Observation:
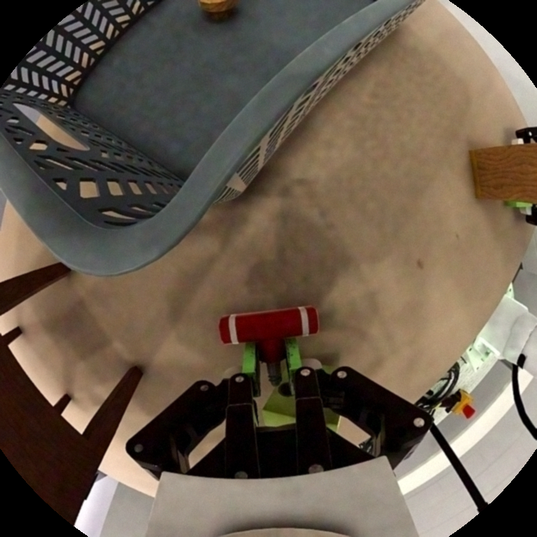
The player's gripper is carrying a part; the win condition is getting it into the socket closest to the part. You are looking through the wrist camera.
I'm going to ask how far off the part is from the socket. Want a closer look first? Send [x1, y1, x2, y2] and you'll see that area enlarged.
[230, 330, 330, 430]
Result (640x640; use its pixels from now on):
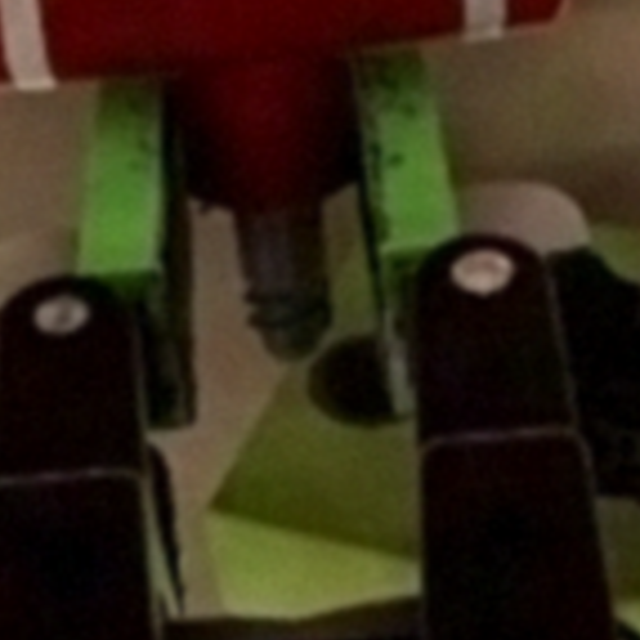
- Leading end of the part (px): (294, 351)
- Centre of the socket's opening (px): (374, 378)
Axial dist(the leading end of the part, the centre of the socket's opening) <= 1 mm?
No
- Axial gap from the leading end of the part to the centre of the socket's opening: 12.5 mm
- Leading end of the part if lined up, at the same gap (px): (368, 308)
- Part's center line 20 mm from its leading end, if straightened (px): (277, 224)
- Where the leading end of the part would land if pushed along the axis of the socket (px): (303, 420)
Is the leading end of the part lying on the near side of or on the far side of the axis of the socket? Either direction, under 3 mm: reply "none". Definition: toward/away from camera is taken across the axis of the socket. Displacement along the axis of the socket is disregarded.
Near side
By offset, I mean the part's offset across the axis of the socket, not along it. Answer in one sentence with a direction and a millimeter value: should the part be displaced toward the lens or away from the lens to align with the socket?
It should be displaced 5.9 mm away from the lens.
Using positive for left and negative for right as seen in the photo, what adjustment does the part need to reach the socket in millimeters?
-9.0 mm
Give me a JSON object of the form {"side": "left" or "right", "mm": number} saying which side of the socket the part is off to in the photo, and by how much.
{"side": "left", "mm": 9.0}
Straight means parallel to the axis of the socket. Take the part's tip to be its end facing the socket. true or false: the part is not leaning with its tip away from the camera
true
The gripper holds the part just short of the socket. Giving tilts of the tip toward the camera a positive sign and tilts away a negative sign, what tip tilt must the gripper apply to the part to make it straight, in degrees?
-14°
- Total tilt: 14°
